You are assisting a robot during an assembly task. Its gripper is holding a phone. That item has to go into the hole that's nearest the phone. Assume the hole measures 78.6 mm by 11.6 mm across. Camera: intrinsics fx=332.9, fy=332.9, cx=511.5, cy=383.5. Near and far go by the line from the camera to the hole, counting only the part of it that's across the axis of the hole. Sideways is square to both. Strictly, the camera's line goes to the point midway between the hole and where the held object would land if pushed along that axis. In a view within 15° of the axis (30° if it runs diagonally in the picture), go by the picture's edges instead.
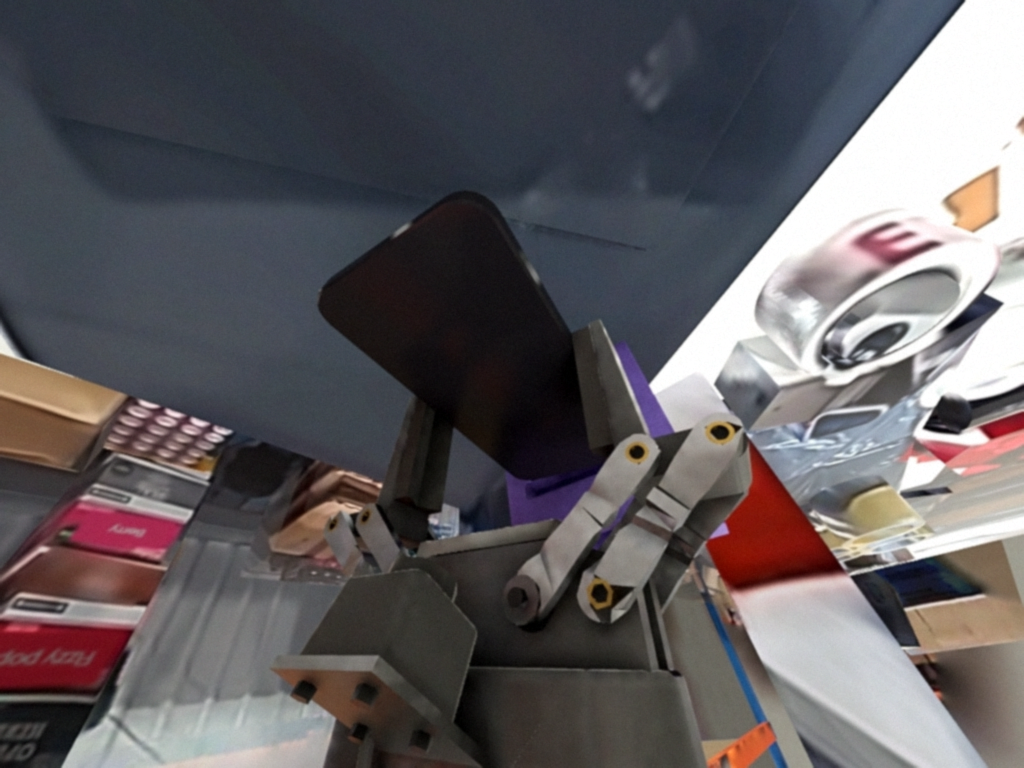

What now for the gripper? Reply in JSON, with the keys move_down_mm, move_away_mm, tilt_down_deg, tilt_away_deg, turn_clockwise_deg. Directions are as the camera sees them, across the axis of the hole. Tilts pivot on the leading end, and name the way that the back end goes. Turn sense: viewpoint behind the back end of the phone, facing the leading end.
{"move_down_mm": 1.7, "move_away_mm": -0.2, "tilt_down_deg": 3, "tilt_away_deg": -3, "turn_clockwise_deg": -8}
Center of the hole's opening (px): (578, 471)
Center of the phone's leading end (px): (574, 464)
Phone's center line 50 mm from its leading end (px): (537, 422)
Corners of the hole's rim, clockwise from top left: (524, 484), (634, 440), (641, 457), (526, 500)
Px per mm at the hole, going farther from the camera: 1.4
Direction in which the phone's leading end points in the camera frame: [0.51, 0.60, 0.62]
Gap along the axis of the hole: 8.8 mm
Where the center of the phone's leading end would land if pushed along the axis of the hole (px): (580, 469)
